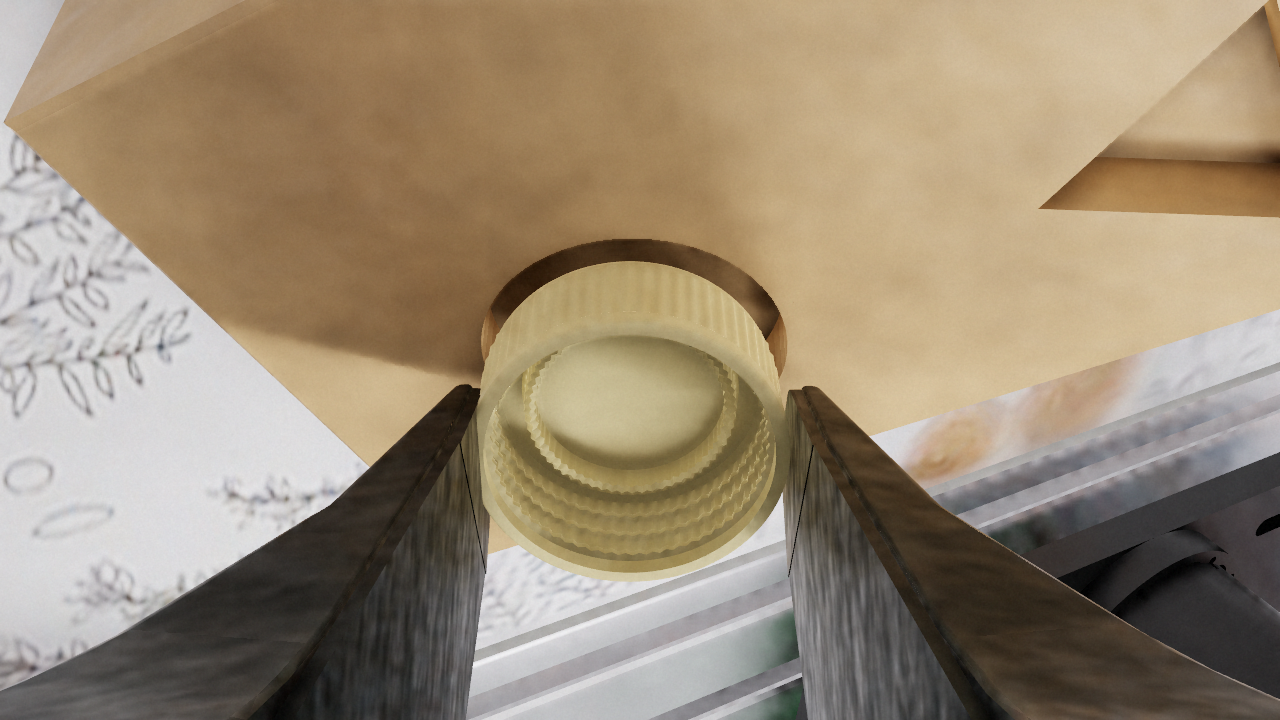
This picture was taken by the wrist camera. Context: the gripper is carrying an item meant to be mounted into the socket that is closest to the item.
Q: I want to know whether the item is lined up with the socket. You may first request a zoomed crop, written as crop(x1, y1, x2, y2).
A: crop(380, 100, 880, 600)
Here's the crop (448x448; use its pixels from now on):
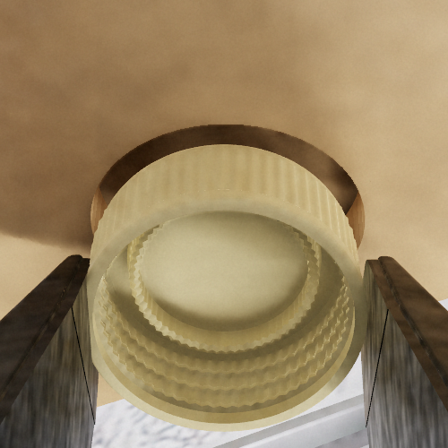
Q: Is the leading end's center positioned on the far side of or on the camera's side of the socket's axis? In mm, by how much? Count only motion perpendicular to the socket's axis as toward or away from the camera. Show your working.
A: Leading end at [224, 253], socket at [227, 225]
Gap along the axis ≈ 4.5 mm
Pushed straight in, it lands at [225, 224]
Its miss has a component of 1.3 px towards the camera
Scale that way ≈ 5.85 px/mm
Offset = 1.3 / 5.85 = 0.2 mm
Answer: 0.2 mm to the camera's side
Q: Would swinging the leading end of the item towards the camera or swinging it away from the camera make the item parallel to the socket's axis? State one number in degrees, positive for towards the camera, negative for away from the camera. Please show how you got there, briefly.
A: Leading end at [224, 253]
10 mm back along its center line: [223, 303]
If it were straight, that would be at [222, 321]
The difference has a component of 15.4 px towards the camera
At about 5.84 px/mm, that's 15.4 / 5.84 = 2.6 mm
Its back end leans asin(2.6 / 10) = 15° that way, so its leading end points away from the camera
Answer: 15
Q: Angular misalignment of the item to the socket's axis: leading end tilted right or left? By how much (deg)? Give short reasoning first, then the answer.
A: Leading end at [224, 253]
10 mm back along its center line: [223, 303]
If it were straight, that would be at [222, 321]
The difference has a component of 0.9 px right
At about 9.23 px/mm, that's 0.9 / 9.23 = 0.1 mm
Its back end leans asin(0.1 / 10) = 1° that way, so its leading end points left
Answer: 1° left
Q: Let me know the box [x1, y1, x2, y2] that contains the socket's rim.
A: [91, 124, 364, 312]
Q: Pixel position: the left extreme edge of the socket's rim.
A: [90, 222]
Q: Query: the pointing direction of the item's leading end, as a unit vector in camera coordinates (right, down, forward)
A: [0.00, -0.53, 0.85]
